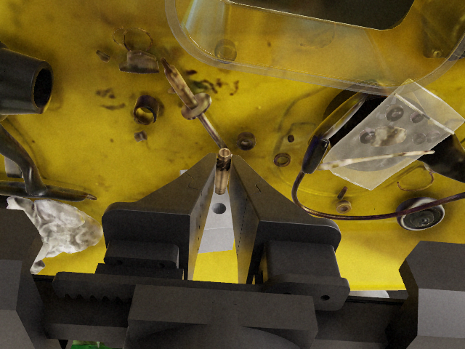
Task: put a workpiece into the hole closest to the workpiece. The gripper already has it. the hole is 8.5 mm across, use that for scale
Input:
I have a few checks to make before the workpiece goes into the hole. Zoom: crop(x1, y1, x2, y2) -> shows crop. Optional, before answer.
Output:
crop(190, 140, 290, 240)
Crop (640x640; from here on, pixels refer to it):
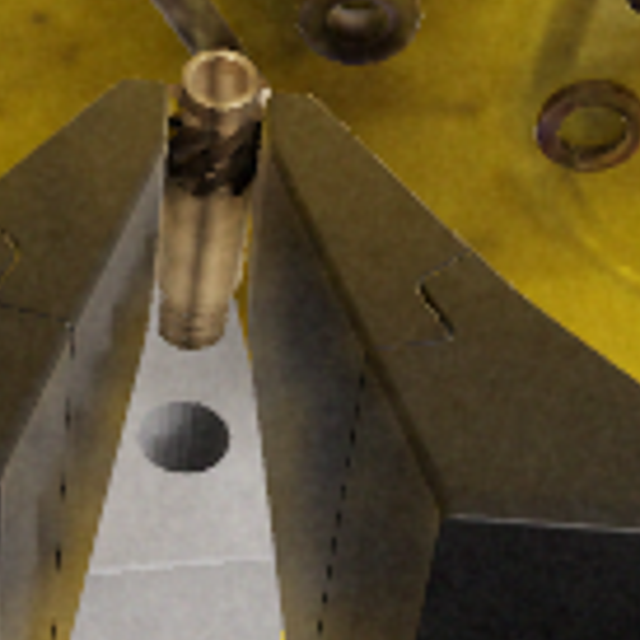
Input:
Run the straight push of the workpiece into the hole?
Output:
No. Tilt the workpiece's rear end 8.1 degrees away from the camera, pivoting on its leading end. Move the workpiece 0.5 mm right and 3.2 mm towards the camera. Then slide it straight in.
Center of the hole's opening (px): [183, 437]
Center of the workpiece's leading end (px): [191, 318]
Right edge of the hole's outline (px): [230, 442]
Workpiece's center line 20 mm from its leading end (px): [208, 180]
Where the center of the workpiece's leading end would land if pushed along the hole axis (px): [181, 409]
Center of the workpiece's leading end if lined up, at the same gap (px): [193, 346]
